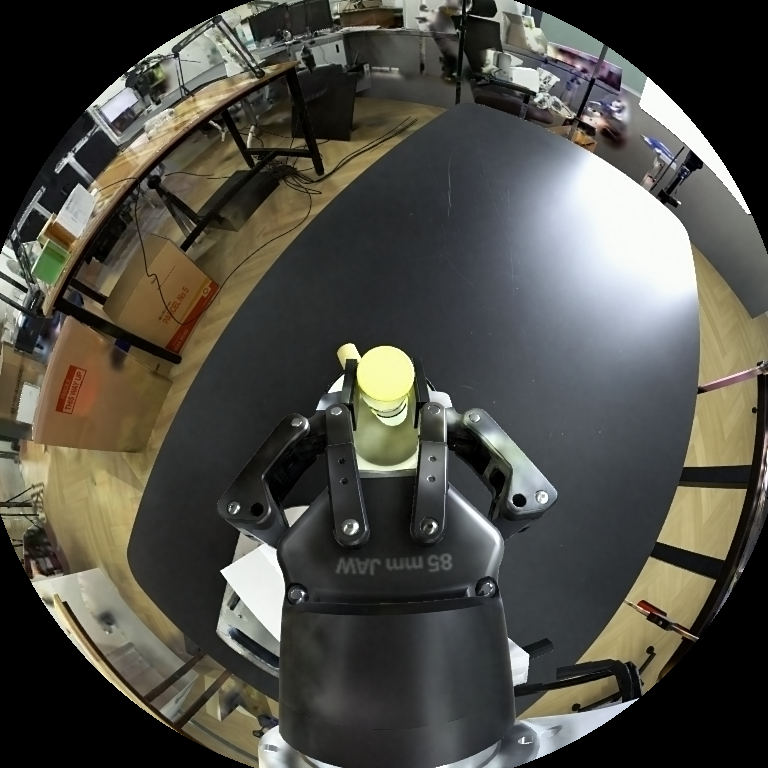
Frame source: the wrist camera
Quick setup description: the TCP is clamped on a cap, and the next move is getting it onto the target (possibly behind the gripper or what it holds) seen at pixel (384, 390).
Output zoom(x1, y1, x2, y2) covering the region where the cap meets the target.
zoom(340, 310, 440, 410)
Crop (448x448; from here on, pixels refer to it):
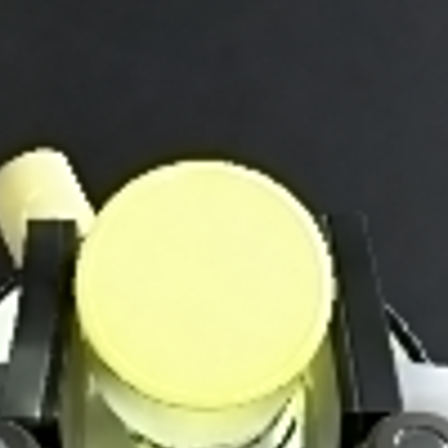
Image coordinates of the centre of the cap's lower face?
(195, 339)
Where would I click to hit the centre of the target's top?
(200, 362)
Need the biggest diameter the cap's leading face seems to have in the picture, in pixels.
219 px
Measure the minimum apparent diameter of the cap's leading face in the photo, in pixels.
212 px
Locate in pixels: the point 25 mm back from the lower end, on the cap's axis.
(203, 291)
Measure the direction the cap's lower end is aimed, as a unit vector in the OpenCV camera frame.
[-0.04, 0.23, 0.97]
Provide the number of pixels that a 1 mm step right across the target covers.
7.1
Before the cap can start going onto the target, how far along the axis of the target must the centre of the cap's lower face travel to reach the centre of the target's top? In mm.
Unclear when looking along the axis: probably 0 to 17 mm. A look from the side would help.
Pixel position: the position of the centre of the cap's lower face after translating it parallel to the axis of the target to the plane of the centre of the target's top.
(197, 344)
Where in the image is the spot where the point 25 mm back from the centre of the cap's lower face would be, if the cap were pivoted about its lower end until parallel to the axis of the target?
(181, 295)
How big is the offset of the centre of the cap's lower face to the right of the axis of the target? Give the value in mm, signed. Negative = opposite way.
-0.4
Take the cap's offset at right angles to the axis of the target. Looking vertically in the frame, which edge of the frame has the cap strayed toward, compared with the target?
The top edge
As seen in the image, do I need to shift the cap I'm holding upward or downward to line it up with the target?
downward
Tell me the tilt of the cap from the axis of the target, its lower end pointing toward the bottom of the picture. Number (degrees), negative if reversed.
1
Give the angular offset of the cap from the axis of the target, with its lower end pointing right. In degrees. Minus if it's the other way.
-6
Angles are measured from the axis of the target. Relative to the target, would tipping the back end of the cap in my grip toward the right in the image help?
No
